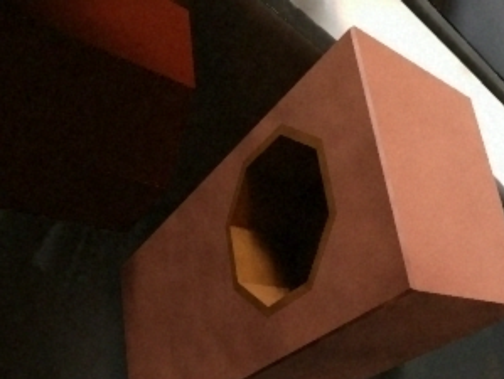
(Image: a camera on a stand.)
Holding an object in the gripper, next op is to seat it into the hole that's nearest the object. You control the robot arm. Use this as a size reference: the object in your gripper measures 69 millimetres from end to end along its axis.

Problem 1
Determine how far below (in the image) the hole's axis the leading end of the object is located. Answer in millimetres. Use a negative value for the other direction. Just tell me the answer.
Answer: -10.1

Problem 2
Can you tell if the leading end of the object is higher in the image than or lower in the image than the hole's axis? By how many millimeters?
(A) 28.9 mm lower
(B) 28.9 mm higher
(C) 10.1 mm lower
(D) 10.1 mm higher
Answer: D

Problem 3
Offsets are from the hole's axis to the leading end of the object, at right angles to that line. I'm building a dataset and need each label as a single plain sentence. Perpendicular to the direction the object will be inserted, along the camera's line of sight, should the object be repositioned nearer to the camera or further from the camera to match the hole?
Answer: It should be repositioned further from the camera.

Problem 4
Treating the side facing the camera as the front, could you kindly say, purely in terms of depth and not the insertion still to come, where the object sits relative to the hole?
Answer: In front of it

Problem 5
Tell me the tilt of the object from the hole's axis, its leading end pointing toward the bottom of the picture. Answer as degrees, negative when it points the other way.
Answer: 1
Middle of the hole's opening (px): (274, 220)
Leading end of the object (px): (144, 118)
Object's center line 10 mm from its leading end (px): (58, 90)
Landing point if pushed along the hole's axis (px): (322, 176)
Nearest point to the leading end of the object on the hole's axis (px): (102, 180)
